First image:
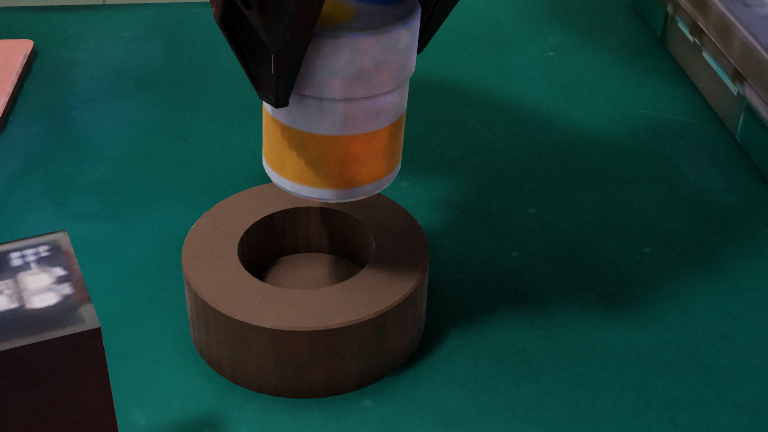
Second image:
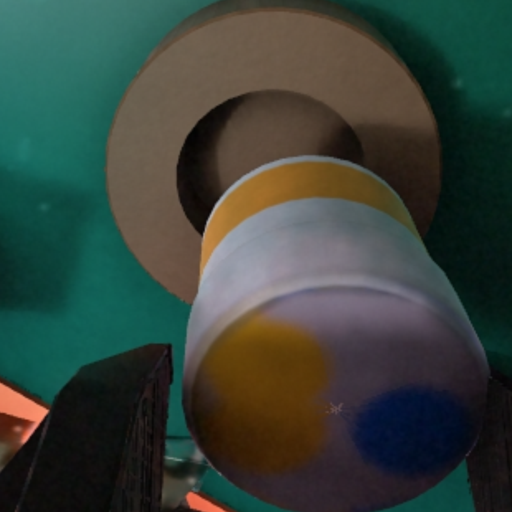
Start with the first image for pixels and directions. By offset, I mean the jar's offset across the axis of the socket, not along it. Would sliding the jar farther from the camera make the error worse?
Yes
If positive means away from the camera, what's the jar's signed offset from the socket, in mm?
+1 mm
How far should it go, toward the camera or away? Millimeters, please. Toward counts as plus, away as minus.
+1 mm
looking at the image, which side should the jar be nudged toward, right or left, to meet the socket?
left
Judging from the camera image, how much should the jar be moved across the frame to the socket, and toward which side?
6 mm toward the left
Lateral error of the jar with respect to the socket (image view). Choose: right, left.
Right
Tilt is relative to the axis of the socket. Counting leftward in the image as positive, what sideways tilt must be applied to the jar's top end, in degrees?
2°
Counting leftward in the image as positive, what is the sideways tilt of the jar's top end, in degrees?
-2°
